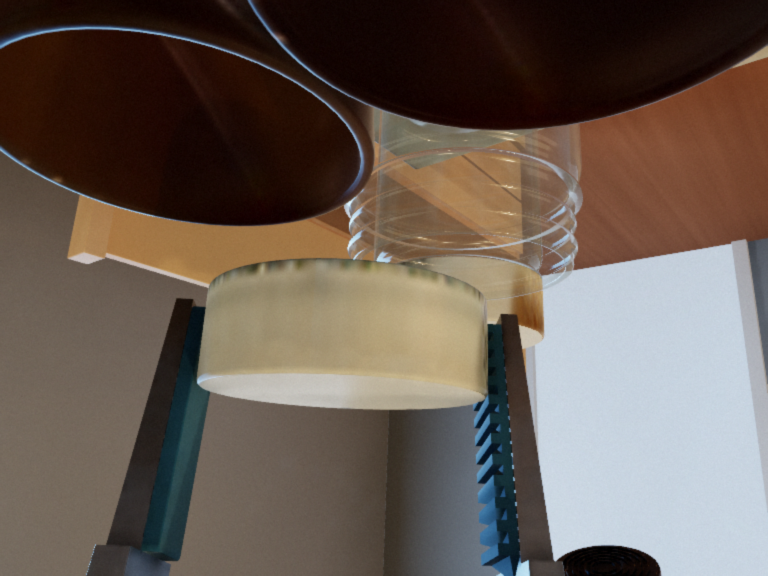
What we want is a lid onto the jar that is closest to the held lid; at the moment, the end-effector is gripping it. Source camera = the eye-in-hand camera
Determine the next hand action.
Move the lid 26.2 mm to the right and 15.7 mm away from the viewer. Then push it straight on.
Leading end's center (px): (349, 303)
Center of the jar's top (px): (460, 272)
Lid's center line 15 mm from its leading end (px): (345, 369)
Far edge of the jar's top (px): (451, 301)
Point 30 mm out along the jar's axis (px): (459, 391)

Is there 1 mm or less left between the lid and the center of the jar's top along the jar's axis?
No
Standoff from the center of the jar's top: 13.2 mm
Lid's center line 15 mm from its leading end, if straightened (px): (345, 369)
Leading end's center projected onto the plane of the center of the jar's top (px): (352, 248)
